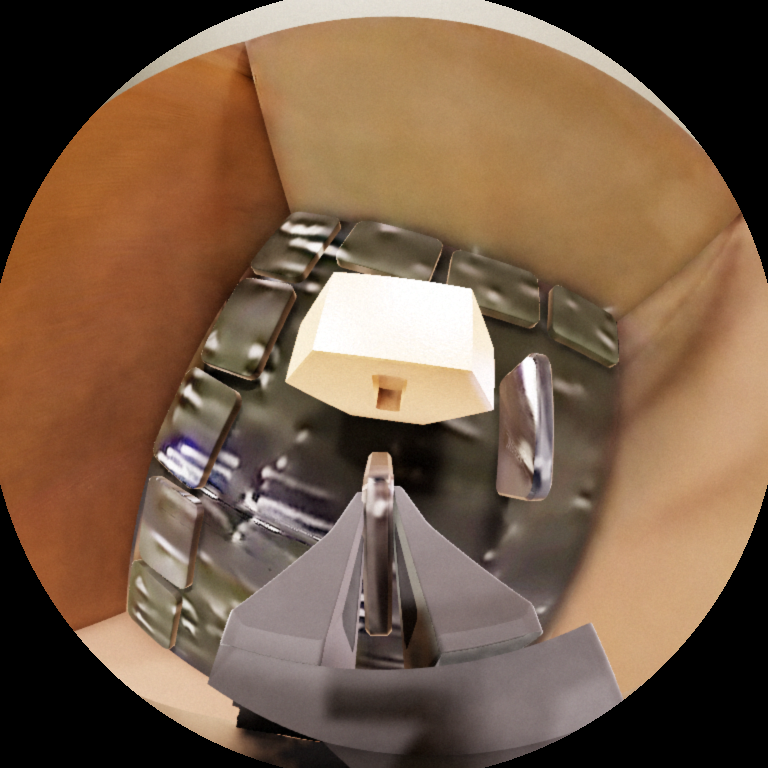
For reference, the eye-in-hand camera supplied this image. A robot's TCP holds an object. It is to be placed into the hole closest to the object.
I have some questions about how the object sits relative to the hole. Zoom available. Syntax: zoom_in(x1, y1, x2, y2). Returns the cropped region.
zoom_in(160, 260, 610, 710)
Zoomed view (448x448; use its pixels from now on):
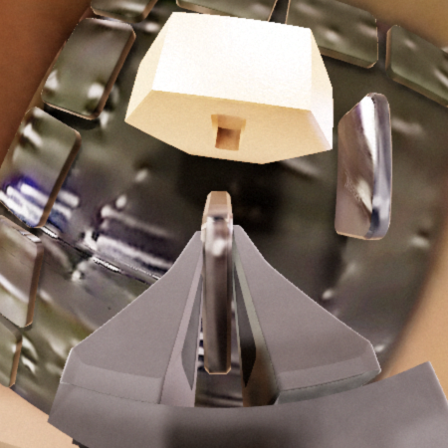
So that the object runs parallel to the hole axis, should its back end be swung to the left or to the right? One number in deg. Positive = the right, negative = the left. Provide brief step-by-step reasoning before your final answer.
Leading end at (218, 199)
50 mm back along its center line: (218, 291)
If it were straight, that would be at (203, 301)
The difference has a component of 14.0 px to the right
At about 2.06 px/mm, that's 14.0 / 2.06 = 6.8 mm
Its back end leans asin(6.8 / 50) = 8° that way, so its leading end points to the left
Answer: -8
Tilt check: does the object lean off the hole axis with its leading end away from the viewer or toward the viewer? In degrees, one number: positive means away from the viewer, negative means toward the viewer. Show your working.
If it were straight, the object would be seen about 89° from end-on
It's seen about 103° from end-on
Its back end leans 103 - 89 = 14° away from the viewer, so its leading end points toward the viewer
Answer: -14
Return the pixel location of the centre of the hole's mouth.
(227, 136)
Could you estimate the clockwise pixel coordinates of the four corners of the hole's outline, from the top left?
(210, 113), (248, 118), (238, 151), (214, 148)
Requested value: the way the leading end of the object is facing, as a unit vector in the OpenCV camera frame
[0.00, -1.00, 0.05]
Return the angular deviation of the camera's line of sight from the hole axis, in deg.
76
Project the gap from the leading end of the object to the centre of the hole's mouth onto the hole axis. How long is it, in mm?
30.5 mm
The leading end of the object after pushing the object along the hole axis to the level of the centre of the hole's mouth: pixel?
(227, 136)
